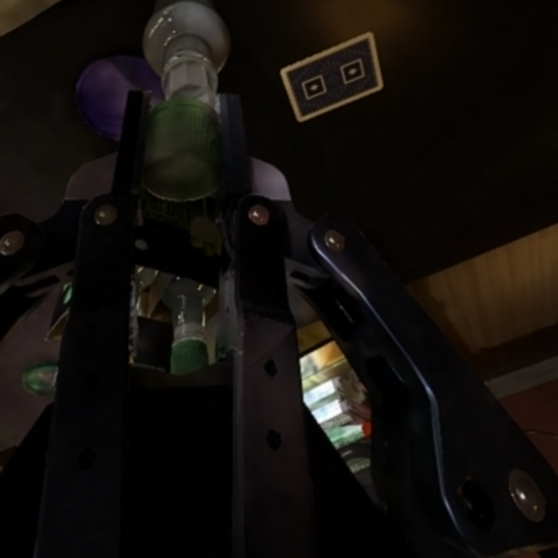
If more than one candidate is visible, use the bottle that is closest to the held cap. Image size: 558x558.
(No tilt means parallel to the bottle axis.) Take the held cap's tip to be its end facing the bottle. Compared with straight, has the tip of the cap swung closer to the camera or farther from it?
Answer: closer

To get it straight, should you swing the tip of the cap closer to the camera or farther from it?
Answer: farther

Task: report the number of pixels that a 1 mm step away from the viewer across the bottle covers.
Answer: 2.3

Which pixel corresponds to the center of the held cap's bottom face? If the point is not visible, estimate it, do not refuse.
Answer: (183, 123)

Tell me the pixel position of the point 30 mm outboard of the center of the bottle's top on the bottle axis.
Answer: (195, 153)

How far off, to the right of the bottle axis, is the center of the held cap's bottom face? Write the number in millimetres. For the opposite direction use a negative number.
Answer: -3.2

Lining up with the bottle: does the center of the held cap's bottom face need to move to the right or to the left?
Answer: Right

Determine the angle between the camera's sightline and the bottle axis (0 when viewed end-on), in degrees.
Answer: 29°

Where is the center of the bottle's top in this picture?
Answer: (191, 104)

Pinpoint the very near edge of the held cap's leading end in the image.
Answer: (181, 97)

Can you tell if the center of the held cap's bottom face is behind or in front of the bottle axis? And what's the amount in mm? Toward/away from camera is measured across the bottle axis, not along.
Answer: Behind, 0.1 mm

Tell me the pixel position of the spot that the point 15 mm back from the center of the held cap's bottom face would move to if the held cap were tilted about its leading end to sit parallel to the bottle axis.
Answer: (184, 149)

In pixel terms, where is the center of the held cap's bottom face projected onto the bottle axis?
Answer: (192, 122)

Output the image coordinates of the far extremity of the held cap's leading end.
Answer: (185, 146)

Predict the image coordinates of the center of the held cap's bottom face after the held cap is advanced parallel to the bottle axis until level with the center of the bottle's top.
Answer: (183, 105)

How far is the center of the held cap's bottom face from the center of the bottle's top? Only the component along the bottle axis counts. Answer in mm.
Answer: 12.9 mm
